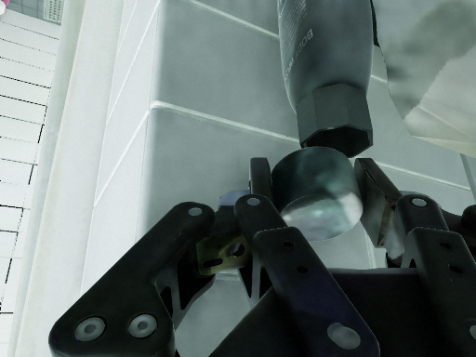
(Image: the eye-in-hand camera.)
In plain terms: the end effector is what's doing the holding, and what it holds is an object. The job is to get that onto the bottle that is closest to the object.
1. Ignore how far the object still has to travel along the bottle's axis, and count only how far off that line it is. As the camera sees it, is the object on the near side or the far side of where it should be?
the far side
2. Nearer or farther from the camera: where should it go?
nearer
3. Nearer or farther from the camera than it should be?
farther
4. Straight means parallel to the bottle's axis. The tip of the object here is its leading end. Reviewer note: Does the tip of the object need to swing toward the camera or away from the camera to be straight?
The tip needs to swing 16° toward the camera.
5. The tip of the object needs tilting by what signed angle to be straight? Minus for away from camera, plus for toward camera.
+16°
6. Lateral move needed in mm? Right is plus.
12.8 mm
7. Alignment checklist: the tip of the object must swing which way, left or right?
right
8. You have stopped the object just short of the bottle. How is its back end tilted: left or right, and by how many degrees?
Right, 4°
